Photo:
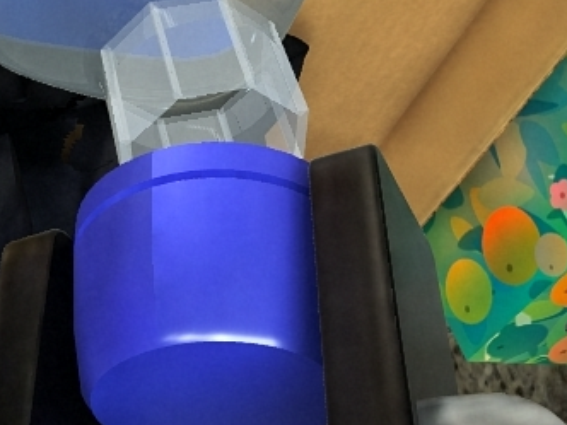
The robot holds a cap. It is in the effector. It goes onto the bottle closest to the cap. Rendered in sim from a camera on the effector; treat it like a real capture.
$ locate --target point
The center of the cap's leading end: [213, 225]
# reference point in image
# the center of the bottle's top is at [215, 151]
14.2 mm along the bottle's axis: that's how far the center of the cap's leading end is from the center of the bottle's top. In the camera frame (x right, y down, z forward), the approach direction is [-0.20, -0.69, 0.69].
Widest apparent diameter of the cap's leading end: 274 px
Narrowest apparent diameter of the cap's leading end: 165 px
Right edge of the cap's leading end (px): [353, 209]
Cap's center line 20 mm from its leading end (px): [216, 389]
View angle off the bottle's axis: 50 degrees
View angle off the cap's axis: 54 degrees
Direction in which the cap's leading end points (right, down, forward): [0.00, -0.72, 0.69]
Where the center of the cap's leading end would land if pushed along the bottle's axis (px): [188, 135]
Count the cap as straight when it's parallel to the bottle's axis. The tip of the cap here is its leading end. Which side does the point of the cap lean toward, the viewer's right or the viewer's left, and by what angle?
The viewer's right, 12°
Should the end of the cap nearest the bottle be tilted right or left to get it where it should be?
left
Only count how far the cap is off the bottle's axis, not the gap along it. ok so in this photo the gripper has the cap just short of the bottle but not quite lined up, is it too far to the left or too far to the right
too far to the left
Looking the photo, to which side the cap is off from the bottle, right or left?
Left
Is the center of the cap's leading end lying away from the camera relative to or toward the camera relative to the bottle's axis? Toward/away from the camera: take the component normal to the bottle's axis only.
Toward
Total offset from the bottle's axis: 0.0051 m
